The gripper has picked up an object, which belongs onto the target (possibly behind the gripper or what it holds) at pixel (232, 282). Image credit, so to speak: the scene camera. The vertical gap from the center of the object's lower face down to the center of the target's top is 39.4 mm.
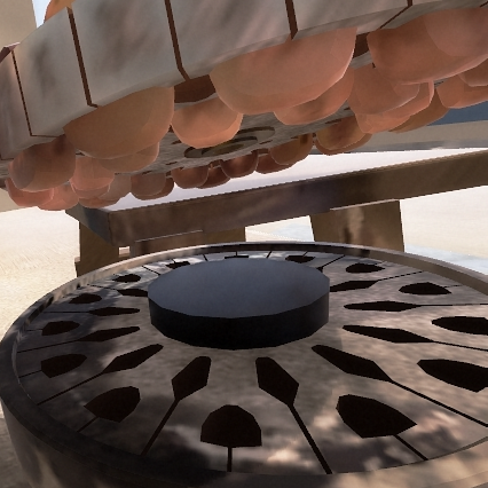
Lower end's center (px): [232, 166]
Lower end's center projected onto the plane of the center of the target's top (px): [239, 293]
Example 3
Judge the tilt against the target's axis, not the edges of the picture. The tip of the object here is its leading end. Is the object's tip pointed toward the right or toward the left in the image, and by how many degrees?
Toward the right, 7°
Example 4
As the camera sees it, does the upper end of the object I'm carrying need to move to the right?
Yes
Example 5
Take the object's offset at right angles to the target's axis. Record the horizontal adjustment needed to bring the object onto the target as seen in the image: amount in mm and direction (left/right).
1.8 mm left
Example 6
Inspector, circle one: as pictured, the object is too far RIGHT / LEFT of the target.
Right
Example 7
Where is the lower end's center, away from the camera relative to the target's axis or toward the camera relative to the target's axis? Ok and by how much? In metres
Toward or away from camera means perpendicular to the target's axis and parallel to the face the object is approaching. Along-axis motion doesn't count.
Toward, 0.0108 m
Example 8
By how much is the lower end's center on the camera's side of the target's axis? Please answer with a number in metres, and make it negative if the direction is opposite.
0.0108
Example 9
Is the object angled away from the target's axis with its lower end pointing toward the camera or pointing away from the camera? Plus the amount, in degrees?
Toward, 11 degrees
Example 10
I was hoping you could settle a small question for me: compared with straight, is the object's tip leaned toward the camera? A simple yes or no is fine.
Yes
